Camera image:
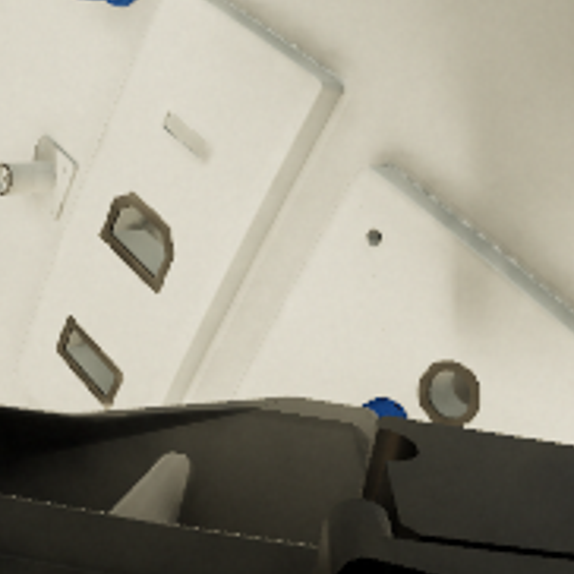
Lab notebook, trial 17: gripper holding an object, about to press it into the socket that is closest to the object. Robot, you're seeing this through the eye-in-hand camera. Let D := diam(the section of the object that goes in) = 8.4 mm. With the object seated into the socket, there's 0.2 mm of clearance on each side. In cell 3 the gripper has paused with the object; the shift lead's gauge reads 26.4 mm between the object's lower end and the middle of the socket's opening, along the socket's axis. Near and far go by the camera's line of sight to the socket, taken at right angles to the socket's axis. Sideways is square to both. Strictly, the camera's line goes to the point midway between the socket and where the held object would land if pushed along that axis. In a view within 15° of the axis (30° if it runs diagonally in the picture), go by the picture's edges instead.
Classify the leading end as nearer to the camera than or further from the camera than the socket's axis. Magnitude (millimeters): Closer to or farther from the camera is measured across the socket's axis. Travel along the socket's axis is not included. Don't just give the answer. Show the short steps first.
Leading end at (384, 422), socket at (448, 394)
Gap along the axis ≈ 26.4 mm
Pushed straight in, it lands at (462, 389)
Its miss has a component of 14.4 px nearer to the camera
Scale that way ≈ 4.84 px/mm
Offset = 14.4 / 4.84 = 3.0 mm
Answer: 3.0 mm nearer
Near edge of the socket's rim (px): (468, 386)
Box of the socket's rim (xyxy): [427, 371, 470, 418]
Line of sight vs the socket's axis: 30 degrees
